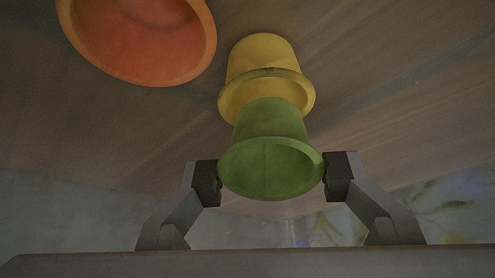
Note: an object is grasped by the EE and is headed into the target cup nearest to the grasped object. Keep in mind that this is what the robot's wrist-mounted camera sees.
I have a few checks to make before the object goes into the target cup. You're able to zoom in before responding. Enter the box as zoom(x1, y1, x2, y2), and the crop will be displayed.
zoom(180, 70, 340, 230)
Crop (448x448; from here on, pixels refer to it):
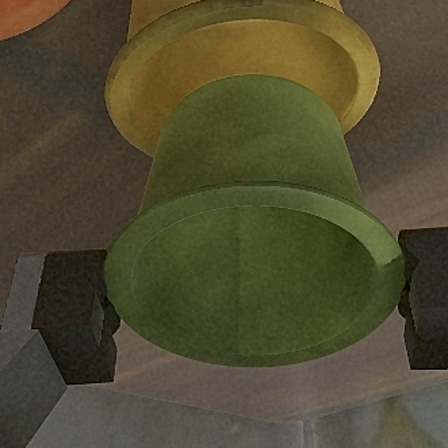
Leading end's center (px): [249, 143]
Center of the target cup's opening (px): [242, 102]
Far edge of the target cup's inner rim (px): [249, 163]
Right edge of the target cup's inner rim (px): [358, 88]
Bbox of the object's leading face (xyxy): [159, 70, 341, 205]
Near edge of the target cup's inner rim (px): [233, 22]
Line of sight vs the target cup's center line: 52.6°
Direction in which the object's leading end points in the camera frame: [0.04, -0.71, 0.70]
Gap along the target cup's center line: 7.9 mm
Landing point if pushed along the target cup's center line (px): [246, 112]
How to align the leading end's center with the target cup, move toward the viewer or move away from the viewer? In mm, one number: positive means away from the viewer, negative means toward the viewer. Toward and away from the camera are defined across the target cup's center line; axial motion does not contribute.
-3.6
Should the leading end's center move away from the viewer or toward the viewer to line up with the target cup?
Toward
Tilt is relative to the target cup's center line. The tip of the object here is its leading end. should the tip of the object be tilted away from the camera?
no
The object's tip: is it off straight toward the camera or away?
Away, by 14.1°.
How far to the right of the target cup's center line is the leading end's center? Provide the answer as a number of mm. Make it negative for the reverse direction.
+0.5
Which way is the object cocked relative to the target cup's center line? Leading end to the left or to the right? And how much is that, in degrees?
3.5° right
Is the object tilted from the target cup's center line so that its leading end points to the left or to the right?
Right
